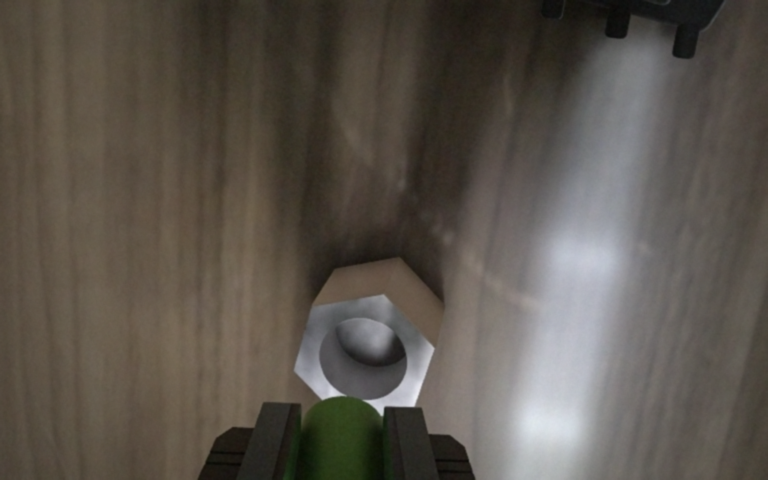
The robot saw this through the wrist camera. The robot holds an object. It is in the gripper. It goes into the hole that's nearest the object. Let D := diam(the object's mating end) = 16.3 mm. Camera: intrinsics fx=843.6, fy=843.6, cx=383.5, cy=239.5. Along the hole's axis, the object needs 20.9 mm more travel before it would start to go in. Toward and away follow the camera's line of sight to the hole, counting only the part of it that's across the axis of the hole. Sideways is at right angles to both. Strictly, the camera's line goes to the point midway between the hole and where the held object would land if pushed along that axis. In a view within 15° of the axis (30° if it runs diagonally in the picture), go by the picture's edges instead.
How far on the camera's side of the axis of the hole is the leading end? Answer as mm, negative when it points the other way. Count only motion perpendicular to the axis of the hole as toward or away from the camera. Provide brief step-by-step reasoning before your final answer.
Leading end at (343, 430), hole at (362, 359)
Gap along the axis ≈ 20.9 mm
Pushed straight in, it lands at (361, 381)
Its miss has a component of 21.0 px farther from the camera
Scale that way ≈ 4.22 px/mm
Offset = 21.0 / 4.22 = 5.0 mm
So: -5.0
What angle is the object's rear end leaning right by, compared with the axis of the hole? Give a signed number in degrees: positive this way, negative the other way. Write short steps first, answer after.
Leading end at (343, 430)
10 mm back along its center line: (341, 464)
If it were straight, that would be at (332, 458)
The difference has a component of 10.8 px right
At about 5.58 px/mm, that's 10.8 / 5.58 = 1.9 mm
Its rear end leans asin(1.9 / 10) = 11° that way, so its leading end points left
So: +11
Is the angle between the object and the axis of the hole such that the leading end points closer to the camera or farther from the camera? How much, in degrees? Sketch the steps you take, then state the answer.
Leading end at (343, 430)
10 mm back along its center line: (341, 464)
If it were straight, that would be at (332, 458)
The difference has a component of 3.4 px farther from the camera
At about 4.81 px/mm, that's 3.4 / 4.81 = 0.7 mm
Its rear end leans asin(0.7 / 10) = 4° that way, so its leading end points closer to the camera
So: Closer, 4°
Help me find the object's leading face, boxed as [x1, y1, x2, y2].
[300, 395, 385, 464]
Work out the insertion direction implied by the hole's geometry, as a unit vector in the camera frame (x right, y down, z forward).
[0.15, -0.28, 0.95]
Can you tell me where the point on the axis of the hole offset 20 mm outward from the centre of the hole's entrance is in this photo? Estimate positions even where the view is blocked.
(344, 403)
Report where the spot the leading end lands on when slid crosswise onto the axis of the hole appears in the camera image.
(343, 405)
